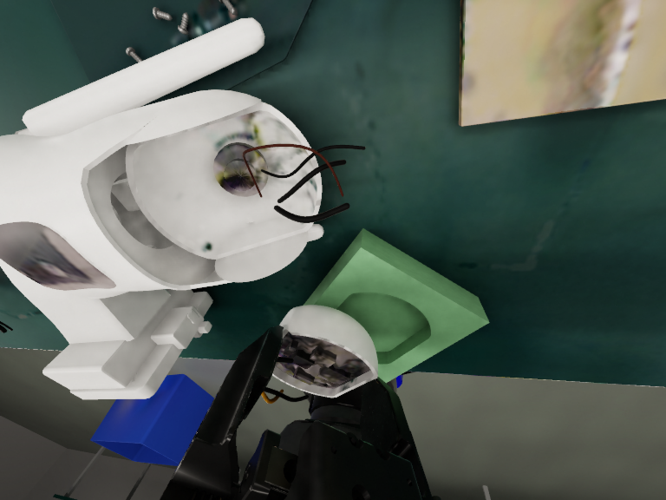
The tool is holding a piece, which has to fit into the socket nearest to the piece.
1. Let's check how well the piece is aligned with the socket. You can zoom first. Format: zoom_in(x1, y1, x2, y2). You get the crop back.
zoom_in(90, 140, 450, 500)
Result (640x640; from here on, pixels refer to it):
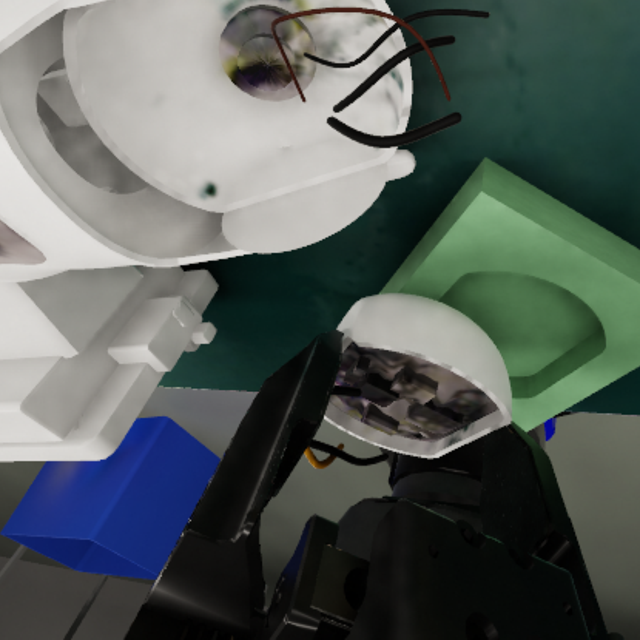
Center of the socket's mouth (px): [501, 342]
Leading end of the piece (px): [417, 339]
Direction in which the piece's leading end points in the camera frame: [0.21, -0.62, 0.76]
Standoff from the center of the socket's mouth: 5.9 mm
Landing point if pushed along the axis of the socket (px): [420, 328]
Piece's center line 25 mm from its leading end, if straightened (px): [404, 397]
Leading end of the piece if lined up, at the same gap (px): [501, 354]
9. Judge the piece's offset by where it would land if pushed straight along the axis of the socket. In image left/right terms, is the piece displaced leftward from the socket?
Yes
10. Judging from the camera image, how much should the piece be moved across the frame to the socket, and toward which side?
34.6 mm toward the right
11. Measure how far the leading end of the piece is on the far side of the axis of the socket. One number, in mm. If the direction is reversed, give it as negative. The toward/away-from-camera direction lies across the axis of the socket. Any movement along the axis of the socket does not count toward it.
-0.6
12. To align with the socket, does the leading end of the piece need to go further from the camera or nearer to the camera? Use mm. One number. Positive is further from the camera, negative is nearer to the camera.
0.6
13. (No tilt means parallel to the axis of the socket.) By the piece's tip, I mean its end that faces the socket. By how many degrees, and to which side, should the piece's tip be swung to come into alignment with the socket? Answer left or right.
3 degrees, left
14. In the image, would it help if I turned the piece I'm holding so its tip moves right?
No
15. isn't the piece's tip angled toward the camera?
yes
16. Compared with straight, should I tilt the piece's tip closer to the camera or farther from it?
Farther from the camera.
